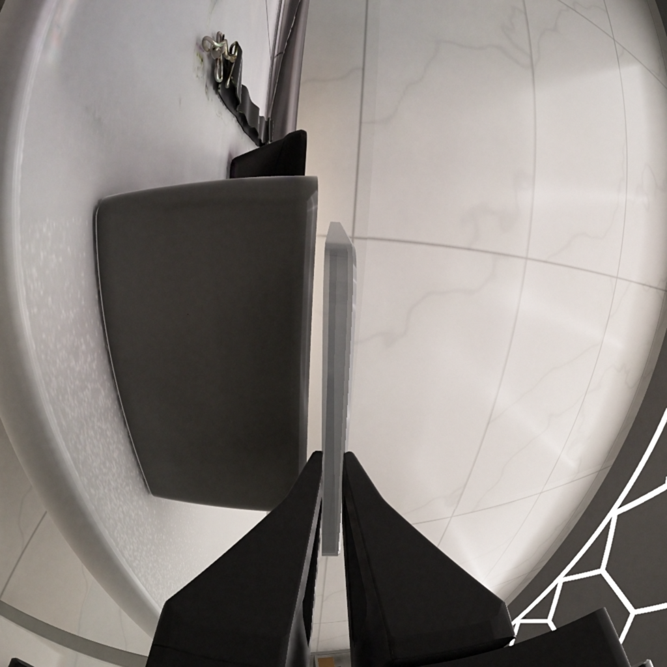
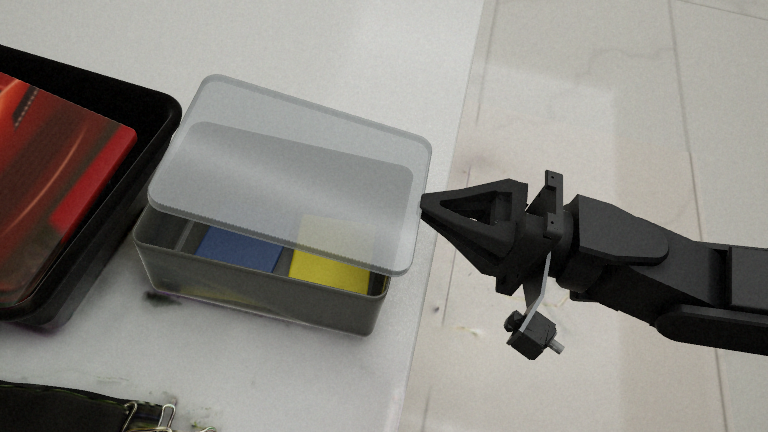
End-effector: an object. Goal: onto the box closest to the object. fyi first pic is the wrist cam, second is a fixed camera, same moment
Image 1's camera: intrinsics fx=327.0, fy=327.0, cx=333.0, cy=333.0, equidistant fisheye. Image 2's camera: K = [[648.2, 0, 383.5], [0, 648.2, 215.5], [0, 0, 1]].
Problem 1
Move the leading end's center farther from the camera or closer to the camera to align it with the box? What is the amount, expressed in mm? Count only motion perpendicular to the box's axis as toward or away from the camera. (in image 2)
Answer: closer, 16.8 mm

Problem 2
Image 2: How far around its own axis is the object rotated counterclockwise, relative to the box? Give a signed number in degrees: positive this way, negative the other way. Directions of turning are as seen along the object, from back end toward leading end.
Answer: 1

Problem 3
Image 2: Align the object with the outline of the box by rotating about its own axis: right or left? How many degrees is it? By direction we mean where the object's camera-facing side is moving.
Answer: left, 1°

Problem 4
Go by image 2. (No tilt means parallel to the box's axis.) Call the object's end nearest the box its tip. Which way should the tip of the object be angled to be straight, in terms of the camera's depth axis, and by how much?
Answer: Toward the camera, 4°

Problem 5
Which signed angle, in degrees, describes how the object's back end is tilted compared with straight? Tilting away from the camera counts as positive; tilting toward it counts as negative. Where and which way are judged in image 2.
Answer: -4°

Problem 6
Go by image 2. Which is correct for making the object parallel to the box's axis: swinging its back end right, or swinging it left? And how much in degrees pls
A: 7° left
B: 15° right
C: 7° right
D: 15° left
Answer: A

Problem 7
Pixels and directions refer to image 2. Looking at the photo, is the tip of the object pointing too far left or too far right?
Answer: It's pointing too far left.

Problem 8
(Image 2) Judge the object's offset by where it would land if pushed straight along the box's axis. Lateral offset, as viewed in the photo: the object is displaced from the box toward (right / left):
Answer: Right

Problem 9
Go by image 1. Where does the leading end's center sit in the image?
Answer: (326, 347)

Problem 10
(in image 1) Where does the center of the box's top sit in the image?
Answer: (298, 310)

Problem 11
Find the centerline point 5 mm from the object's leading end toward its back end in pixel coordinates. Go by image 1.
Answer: (334, 347)

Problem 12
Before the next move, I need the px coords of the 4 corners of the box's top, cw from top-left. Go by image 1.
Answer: (320, 168), (305, 524), (292, 350), (298, 201)

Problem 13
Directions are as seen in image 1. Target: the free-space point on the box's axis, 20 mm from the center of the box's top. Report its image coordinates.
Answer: (330, 310)

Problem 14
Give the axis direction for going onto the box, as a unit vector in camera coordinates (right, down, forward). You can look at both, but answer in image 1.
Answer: [-0.99, -0.01, -0.15]

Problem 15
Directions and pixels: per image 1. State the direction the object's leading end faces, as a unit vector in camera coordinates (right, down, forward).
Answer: [-1.00, -0.02, -0.01]

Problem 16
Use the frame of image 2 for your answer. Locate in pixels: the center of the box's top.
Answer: (282, 202)

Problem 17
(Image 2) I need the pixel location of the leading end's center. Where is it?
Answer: (301, 172)

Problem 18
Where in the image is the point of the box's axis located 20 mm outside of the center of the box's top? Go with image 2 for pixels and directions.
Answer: (282, 185)

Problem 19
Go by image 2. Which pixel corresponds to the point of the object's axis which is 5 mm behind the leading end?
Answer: (302, 168)

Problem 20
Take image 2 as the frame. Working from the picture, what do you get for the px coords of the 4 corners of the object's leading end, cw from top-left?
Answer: (207, 76), (431, 145), (407, 281), (141, 205)

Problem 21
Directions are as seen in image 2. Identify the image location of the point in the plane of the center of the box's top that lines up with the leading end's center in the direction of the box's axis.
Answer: (300, 186)

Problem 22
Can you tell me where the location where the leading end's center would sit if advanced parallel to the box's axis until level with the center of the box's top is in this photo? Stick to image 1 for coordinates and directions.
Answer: (297, 347)

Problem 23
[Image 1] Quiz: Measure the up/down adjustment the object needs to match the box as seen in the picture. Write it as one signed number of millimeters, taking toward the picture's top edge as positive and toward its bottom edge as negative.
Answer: +22.4 mm

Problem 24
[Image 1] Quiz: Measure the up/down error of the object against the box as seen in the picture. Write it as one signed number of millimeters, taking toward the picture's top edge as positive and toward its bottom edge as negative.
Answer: -22.4 mm
